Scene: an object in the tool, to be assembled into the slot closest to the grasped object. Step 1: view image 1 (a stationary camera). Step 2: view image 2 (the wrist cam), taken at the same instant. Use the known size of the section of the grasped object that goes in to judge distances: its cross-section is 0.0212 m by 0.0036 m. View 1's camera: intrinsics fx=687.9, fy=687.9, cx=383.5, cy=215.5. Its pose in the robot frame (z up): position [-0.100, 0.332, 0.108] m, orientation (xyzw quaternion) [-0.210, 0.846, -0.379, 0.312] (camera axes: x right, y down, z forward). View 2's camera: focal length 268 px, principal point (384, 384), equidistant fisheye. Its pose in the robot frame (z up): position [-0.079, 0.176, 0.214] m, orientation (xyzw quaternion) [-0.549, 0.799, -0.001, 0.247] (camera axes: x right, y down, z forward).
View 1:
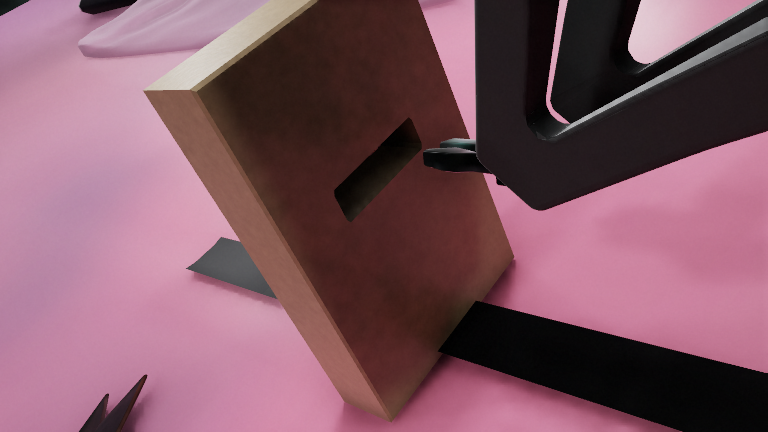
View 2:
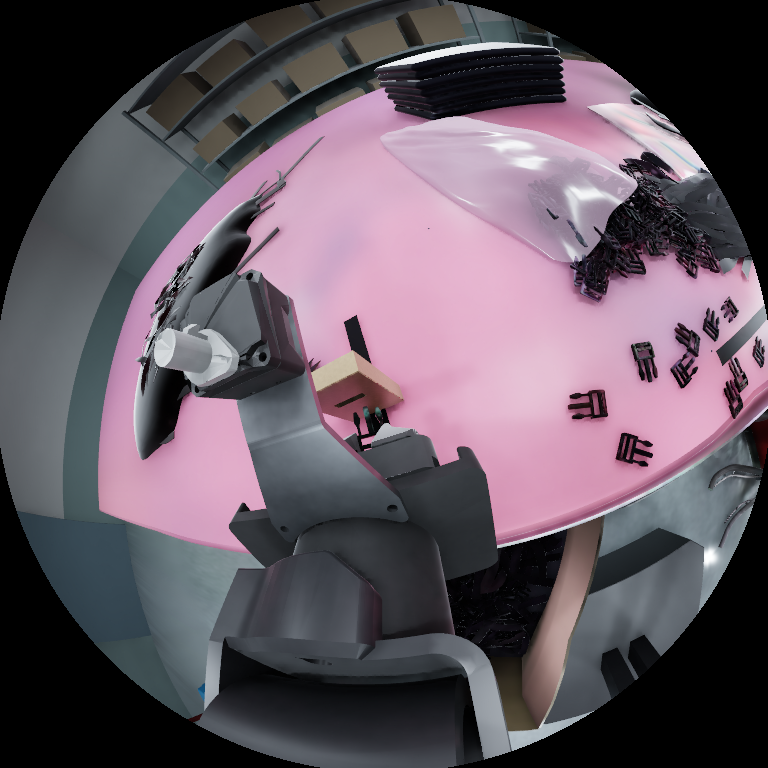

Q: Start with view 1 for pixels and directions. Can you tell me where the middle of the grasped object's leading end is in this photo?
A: (444, 147)
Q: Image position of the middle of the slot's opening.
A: (380, 168)
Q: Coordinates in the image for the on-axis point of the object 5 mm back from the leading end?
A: (464, 149)
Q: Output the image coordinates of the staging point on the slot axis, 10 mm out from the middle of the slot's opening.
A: (418, 171)
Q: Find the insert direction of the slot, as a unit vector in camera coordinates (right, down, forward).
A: [-0.72, -0.12, 0.69]
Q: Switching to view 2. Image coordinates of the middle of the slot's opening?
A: (350, 400)
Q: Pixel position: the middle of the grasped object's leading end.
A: (364, 407)
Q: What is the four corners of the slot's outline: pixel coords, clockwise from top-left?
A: (333, 405), (361, 392), (366, 395), (339, 407)
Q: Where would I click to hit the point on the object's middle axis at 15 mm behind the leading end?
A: (369, 426)
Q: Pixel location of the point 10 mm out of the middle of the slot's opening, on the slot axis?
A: (353, 412)
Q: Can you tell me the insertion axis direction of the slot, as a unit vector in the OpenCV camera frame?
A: [-0.28, -0.88, 0.39]
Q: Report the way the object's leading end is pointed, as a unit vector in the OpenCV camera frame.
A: [-0.26, -0.88, 0.39]
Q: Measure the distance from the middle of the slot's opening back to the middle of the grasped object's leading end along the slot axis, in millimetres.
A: 8.9 mm
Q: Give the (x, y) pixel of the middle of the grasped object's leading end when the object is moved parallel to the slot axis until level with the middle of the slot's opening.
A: (361, 396)
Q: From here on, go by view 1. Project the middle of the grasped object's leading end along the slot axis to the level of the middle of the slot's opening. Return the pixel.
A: (411, 145)
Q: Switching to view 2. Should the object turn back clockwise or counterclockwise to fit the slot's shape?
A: counterclockwise
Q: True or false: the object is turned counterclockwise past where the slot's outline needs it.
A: False
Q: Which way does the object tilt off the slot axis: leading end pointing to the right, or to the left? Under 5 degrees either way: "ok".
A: ok
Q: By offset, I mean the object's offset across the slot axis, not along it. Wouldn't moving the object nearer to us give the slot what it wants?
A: No
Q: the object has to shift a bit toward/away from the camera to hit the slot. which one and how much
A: away, 2.7 mm
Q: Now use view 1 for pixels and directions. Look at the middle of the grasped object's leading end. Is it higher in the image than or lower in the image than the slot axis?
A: higher
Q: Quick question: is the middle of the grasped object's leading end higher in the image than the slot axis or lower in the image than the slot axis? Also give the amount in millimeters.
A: higher, 5.0 mm
